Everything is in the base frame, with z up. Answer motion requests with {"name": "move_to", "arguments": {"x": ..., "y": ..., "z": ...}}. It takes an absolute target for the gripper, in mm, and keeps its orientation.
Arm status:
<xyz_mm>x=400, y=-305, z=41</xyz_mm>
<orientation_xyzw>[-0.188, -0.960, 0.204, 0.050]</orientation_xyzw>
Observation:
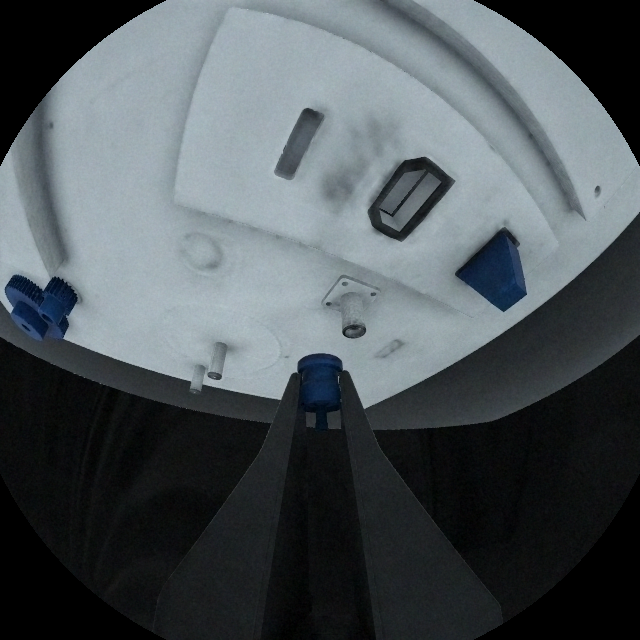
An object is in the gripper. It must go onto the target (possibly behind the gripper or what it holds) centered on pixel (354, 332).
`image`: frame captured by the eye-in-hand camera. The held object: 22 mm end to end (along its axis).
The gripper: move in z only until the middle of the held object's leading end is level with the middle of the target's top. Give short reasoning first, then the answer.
Now at x=400, y=-305, z=41
Move by x=0, y=0, z=-11
x: 400 + 0 = 400
y: -305 + 0 = -305
z: 41 - 11 = 30
So: {"name": "move_to", "arguments": {"x": 400, "y": -305, "z": 30}}
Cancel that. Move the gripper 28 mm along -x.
{"name": "move_to", "arguments": {"x": 372, "y": -305, "z": 41}}
